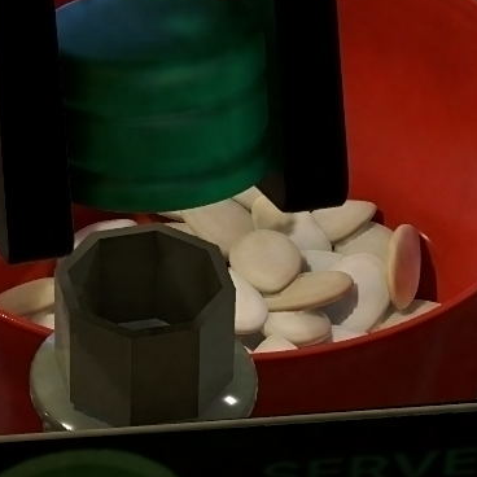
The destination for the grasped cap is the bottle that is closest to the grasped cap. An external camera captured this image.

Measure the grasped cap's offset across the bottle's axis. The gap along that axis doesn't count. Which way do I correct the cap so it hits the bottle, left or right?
left
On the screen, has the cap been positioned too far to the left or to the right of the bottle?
It has been positioned too far to the right.
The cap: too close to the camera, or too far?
Too close
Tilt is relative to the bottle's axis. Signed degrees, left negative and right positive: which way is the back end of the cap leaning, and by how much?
-4.9°
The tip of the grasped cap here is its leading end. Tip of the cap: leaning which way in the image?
Right
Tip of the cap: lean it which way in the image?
Left
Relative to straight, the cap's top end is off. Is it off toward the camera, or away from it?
away
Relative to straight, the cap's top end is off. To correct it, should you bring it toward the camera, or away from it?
toward
